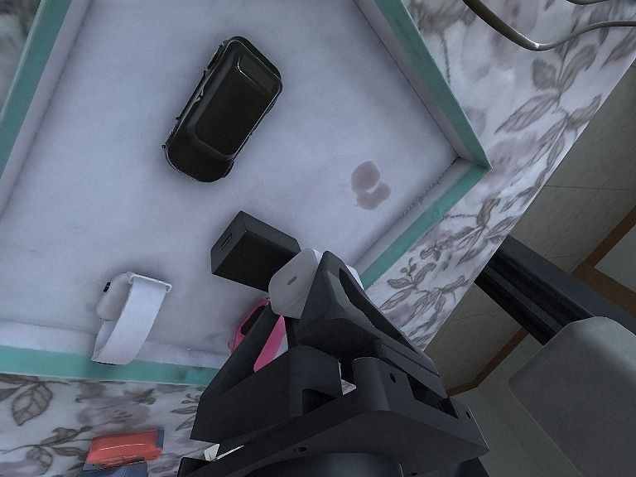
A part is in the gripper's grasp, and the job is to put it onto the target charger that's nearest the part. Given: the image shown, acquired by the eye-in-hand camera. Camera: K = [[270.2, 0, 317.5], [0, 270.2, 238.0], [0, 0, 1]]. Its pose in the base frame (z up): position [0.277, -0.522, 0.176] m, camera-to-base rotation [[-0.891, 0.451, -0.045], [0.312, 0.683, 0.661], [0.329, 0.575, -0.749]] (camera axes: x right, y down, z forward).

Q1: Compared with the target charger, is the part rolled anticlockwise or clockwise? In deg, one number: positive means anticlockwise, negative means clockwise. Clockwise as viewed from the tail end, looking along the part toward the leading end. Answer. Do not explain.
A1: 0

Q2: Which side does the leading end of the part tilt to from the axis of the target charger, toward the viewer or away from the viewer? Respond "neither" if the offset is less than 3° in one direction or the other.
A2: toward

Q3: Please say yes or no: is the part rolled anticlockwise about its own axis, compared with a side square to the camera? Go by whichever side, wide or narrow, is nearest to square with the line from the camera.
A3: yes

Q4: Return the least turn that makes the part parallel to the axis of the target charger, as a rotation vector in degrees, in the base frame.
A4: [8, -7, 0]

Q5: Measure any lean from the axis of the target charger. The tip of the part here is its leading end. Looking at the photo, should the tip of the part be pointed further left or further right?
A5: It should be pointed further left.

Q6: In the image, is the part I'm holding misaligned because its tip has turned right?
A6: Yes

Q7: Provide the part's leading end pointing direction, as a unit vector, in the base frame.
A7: [-0.13, -0.15, -0.98]

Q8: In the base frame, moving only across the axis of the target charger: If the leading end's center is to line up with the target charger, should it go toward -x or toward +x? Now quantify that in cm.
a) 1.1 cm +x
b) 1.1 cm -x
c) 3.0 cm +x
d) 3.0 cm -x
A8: c

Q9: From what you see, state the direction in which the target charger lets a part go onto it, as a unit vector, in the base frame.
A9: [0.00, 0.00, -1.00]

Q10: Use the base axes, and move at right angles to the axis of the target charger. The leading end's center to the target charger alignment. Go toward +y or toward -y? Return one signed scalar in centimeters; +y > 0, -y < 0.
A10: -0.9

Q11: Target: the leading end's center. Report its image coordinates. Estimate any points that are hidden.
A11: (310, 271)

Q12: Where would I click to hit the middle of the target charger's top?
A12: (261, 267)

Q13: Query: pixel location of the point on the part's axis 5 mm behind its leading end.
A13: (312, 277)

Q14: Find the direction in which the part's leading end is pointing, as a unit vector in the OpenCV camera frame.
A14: [-0.26, -0.72, 0.64]

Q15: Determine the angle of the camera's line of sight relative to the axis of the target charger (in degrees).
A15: 43°

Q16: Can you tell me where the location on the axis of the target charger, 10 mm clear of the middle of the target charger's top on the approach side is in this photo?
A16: (263, 276)

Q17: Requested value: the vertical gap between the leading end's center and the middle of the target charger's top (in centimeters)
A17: 1.7 cm

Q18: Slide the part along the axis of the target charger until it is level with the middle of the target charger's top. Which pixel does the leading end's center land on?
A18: (303, 255)
